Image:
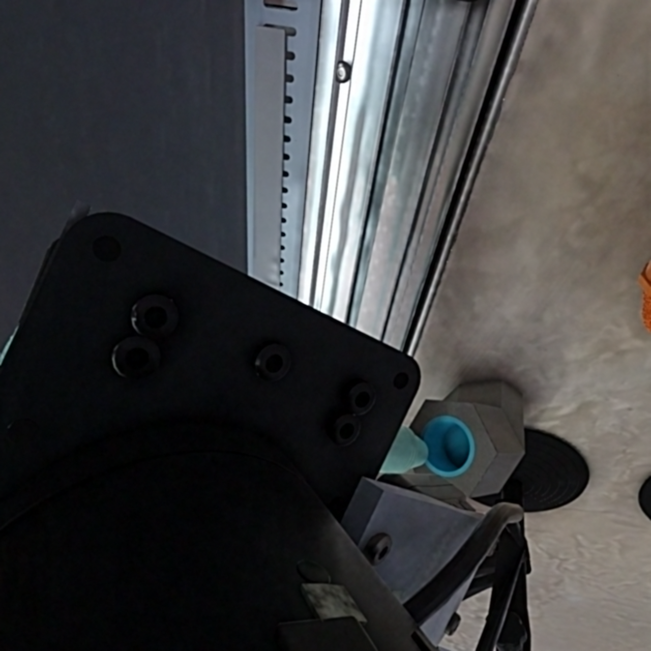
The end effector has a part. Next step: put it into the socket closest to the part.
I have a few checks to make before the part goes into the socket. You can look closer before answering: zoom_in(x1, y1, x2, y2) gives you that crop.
zoom_in(340, 360, 510, 530)
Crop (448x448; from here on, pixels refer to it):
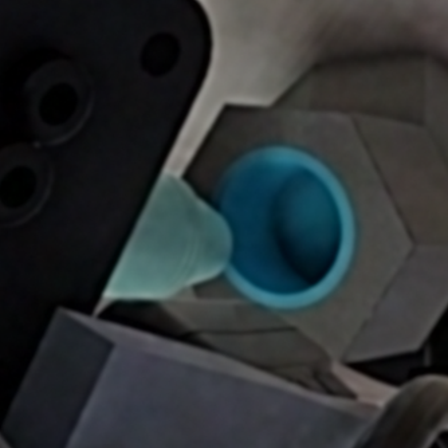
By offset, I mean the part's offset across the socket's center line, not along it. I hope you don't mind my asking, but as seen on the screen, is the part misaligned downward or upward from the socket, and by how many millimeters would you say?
Downward, 4.3 mm
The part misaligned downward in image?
Yes
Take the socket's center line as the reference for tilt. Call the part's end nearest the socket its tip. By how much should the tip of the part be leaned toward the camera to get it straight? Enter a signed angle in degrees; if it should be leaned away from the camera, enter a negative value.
1.7°
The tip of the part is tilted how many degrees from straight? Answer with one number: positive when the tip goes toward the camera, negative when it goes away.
-1.7°
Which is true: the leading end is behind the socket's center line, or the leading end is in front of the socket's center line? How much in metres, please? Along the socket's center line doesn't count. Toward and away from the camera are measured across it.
behind, 0.0198 m
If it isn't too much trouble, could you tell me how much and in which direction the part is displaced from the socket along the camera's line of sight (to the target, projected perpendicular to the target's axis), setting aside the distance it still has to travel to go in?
19.8 mm away from the camera
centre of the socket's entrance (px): [278, 225]
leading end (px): [202, 243]
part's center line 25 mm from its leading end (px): [152, 233]
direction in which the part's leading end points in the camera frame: [0.62, 0.30, 0.73]
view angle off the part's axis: 27.4 degrees
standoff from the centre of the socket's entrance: 0.0011 m
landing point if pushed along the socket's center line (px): [204, 243]
